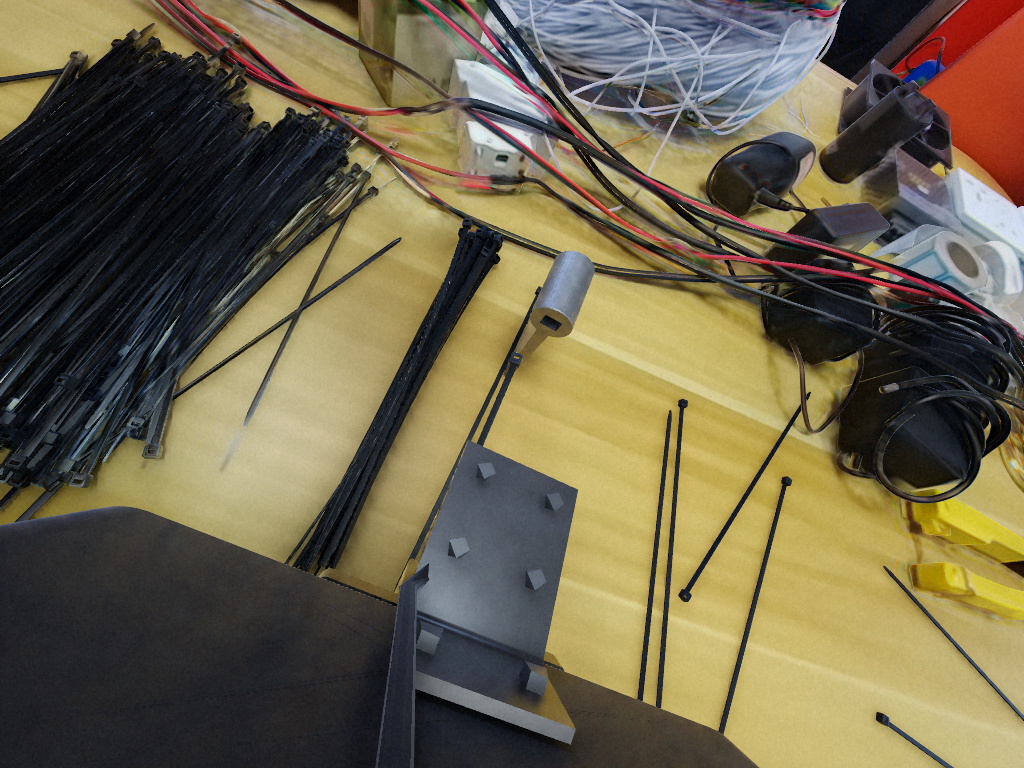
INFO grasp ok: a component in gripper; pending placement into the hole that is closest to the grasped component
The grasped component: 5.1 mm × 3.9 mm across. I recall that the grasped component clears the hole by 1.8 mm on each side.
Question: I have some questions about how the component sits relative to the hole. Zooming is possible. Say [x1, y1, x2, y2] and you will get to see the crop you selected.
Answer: [450, 270, 590, 410]
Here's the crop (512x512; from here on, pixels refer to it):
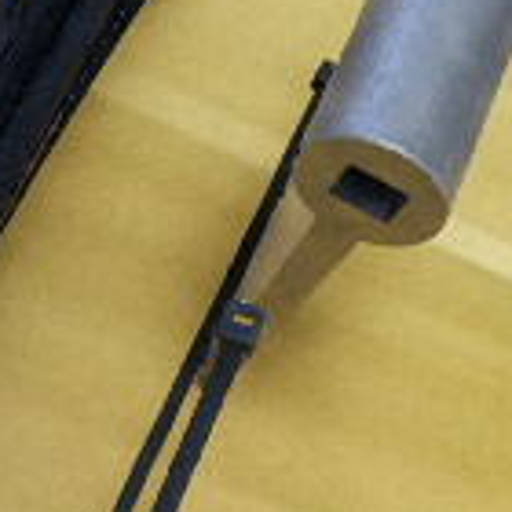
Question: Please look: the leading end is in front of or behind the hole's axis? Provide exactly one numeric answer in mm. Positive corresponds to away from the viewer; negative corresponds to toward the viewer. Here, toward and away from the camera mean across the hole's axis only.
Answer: 2.5
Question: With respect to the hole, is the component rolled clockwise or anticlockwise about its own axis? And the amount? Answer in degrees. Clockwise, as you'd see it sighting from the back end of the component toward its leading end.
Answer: Can't tell exactly from this view: probably between 3° anticlockwise and 38° anticlockwise. A closer look or another angle would help.
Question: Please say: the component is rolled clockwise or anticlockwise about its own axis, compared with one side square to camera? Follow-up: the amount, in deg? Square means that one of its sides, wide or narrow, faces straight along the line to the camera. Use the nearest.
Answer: Hard to tell from this view: probably between 1° anticlockwise and 37° anticlockwise. I'd look again from closer, or from another side.
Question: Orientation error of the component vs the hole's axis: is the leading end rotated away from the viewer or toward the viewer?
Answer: toward
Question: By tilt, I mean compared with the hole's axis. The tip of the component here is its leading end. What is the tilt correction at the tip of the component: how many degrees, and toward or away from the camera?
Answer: 8° away from the camera
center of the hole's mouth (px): (368, 194)
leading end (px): (249, 309)
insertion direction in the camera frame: [0.36, -0.82, 0.45]
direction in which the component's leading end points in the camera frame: [0.37, -0.87, 0.32]
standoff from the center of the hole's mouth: 20.6 mm
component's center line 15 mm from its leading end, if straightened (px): (203, 410)
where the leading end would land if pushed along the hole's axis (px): (306, 180)
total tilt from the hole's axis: 8°
